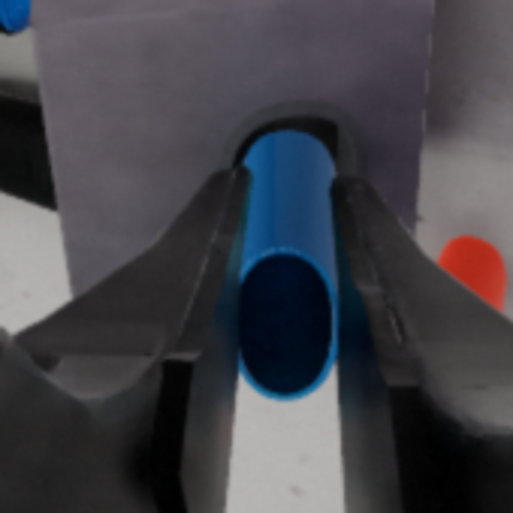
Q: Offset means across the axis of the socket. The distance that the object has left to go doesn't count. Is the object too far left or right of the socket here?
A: left

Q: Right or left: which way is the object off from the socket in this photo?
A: It's off to the left.

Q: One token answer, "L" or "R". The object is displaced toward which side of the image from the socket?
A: L

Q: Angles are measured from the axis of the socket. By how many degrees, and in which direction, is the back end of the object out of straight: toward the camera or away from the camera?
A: 9°, toward the camera

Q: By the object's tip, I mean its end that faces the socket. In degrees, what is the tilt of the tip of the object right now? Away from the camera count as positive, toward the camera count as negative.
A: +9°

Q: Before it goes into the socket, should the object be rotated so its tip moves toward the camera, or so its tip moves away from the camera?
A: It should be rotated so its tip moves toward the camera.

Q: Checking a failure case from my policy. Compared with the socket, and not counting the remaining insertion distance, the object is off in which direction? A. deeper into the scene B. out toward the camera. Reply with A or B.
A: B

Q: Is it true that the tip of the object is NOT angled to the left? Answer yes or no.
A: yes

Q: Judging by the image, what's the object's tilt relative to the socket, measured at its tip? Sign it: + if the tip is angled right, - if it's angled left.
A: 9°
